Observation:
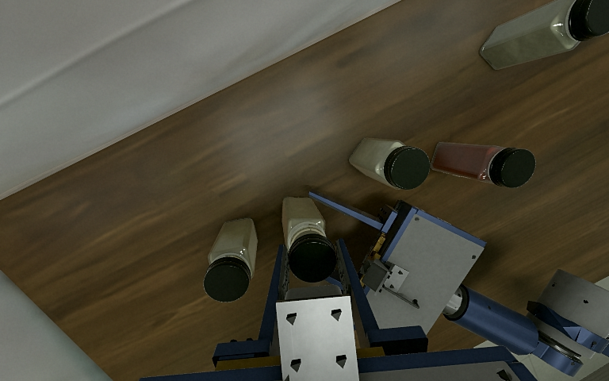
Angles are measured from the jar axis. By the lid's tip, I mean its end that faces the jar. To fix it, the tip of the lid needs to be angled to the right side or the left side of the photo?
It needs to be angled to the left side.
